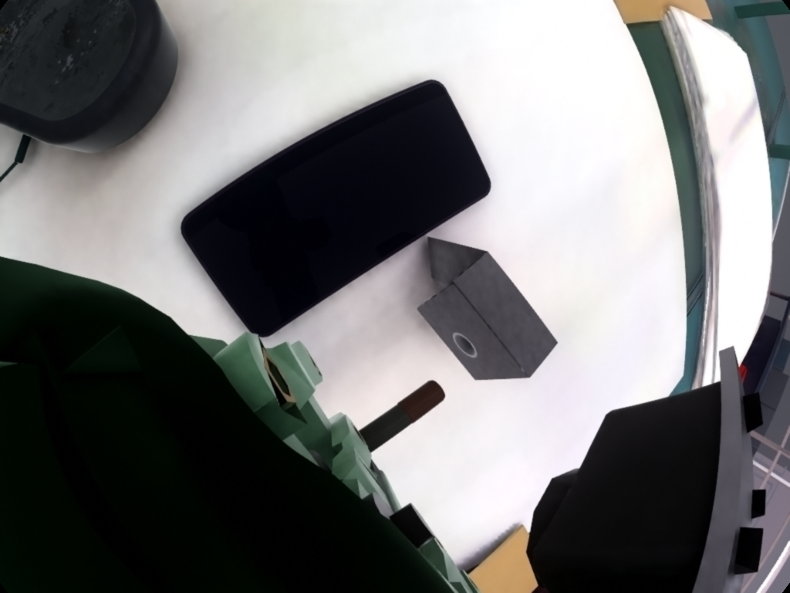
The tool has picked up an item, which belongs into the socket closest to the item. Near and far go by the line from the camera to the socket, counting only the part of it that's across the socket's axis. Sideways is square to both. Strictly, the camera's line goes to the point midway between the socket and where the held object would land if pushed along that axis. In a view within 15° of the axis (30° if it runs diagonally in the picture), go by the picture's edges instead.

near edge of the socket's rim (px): [468, 341]
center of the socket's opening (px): [464, 345]
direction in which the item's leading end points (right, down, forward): [0.79, -0.45, 0.42]
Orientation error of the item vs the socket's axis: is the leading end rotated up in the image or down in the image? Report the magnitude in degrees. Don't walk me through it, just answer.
down, 6 deg
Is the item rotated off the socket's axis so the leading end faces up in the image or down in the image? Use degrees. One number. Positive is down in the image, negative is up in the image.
6
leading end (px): [438, 388]
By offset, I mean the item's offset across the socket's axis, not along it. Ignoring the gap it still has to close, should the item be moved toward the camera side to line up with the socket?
No
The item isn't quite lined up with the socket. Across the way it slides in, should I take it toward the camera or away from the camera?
away
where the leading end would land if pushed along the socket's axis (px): [477, 350]
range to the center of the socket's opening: 16.9 cm
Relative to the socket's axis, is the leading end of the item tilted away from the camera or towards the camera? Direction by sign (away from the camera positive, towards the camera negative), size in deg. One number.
8
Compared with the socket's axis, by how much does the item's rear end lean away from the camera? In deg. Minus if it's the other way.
-8
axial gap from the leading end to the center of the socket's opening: 27 mm
